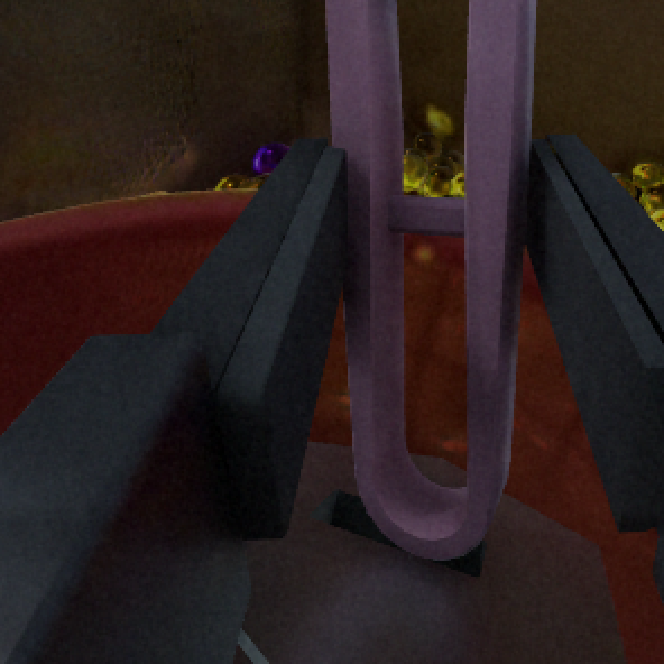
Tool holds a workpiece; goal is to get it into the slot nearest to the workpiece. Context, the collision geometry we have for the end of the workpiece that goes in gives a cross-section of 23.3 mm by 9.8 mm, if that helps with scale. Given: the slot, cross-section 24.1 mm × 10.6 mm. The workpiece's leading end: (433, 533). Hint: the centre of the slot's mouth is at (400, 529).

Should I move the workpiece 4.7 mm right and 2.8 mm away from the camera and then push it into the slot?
No. That move goes the wrong way. Tilt the workpiece's rear end 12.0 degrees right and 16.0 degrees away from the camera, pivoting on its leading end. Roll it 9.1 degrees counterclockwise, as seen from its rear end. Move the workpiece 4.7 mm left and 2.8 mm away from the camera. Then guide it straight in.
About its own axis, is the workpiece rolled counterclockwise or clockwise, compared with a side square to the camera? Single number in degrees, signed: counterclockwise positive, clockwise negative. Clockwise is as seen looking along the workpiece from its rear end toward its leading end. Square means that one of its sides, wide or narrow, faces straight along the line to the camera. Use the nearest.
-21.9
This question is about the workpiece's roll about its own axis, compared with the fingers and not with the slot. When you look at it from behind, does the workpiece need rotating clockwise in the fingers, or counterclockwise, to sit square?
counterclockwise
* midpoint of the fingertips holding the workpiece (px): (438, 188)
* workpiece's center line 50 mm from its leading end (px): (431, 166)
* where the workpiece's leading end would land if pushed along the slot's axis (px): (430, 548)
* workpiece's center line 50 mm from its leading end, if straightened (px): (505, 178)
